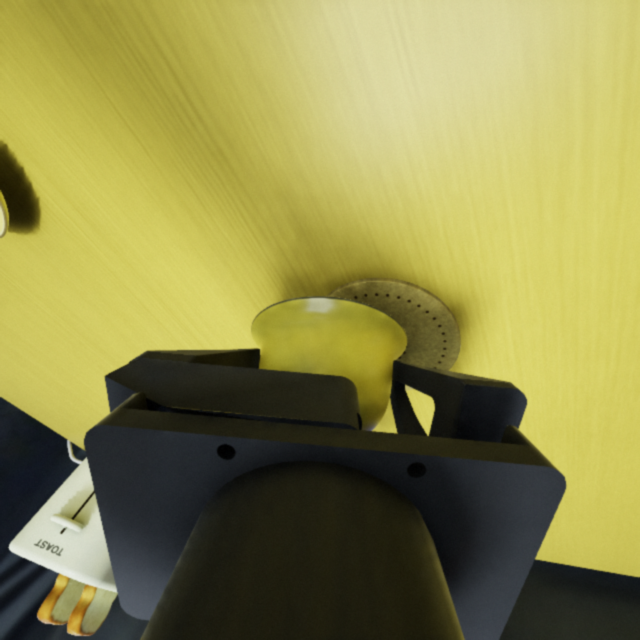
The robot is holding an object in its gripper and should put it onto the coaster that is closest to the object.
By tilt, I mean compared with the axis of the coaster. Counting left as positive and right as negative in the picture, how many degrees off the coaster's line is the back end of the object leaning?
-12°
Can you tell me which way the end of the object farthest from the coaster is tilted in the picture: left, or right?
Right
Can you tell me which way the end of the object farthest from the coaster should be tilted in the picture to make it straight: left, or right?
Left
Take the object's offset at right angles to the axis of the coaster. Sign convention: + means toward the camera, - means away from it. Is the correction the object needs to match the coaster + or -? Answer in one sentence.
The correction is -.
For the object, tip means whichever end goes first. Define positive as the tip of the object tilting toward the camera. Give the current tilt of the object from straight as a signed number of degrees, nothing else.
18
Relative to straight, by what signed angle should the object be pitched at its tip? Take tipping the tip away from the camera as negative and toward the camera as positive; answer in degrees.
-18°
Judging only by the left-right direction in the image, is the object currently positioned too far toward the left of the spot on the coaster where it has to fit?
Yes
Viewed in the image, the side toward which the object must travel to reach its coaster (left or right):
Right
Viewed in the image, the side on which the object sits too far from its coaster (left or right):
Left
